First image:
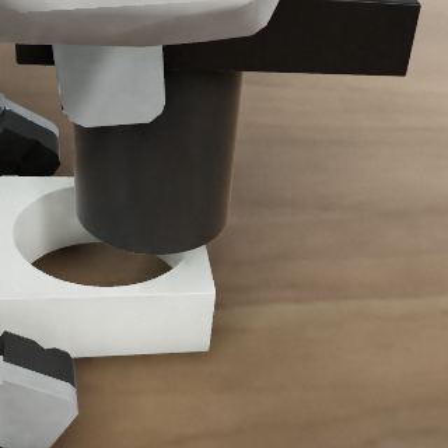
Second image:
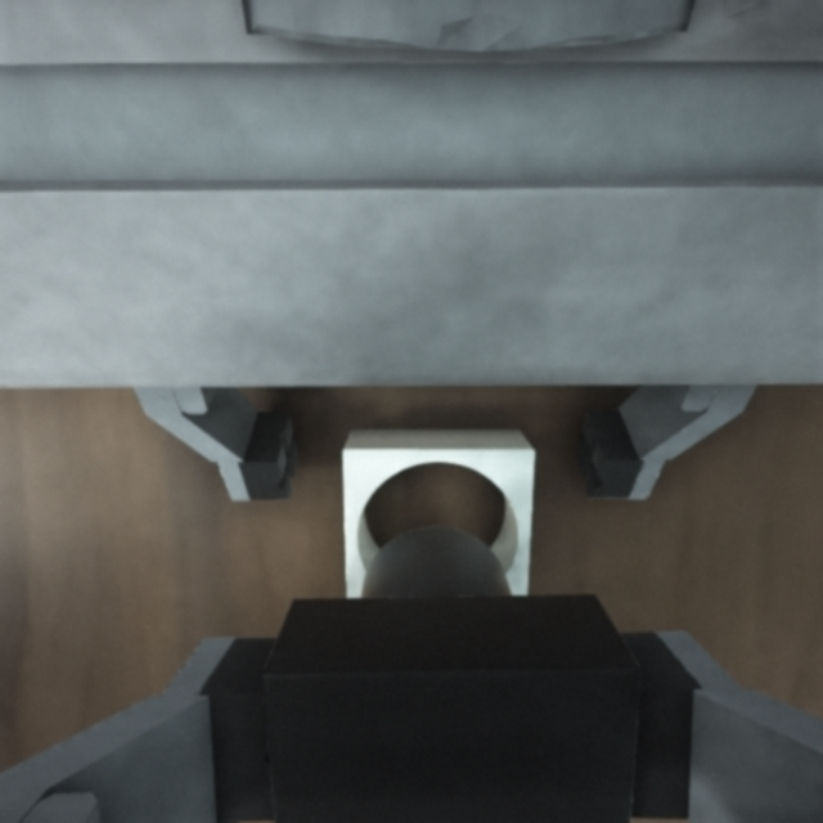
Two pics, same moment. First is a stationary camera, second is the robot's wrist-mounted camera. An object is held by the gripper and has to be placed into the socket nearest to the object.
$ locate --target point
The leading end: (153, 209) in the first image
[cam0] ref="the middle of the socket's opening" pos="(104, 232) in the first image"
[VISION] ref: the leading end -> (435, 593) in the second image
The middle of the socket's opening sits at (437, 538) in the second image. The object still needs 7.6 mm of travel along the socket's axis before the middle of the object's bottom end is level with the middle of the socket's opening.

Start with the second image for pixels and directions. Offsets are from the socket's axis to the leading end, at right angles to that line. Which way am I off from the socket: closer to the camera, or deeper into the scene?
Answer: Deeper into the scene.
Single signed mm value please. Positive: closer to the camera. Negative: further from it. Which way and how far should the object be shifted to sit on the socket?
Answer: 11.0
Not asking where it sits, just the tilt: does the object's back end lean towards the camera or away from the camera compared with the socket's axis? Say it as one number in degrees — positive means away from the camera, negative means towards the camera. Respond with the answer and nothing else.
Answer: -1
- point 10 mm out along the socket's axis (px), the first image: (105, 199)
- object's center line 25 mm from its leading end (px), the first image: (157, 121)
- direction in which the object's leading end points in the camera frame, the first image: [-0.22, 0.76, 0.61]
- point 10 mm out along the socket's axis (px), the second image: (439, 557)
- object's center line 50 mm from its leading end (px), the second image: (445, 758)
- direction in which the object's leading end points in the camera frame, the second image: [0.01, -0.20, 0.98]
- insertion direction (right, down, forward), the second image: [0.00, -0.22, 0.98]
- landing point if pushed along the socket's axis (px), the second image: (433, 578)
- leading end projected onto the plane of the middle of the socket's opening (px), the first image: (151, 234)
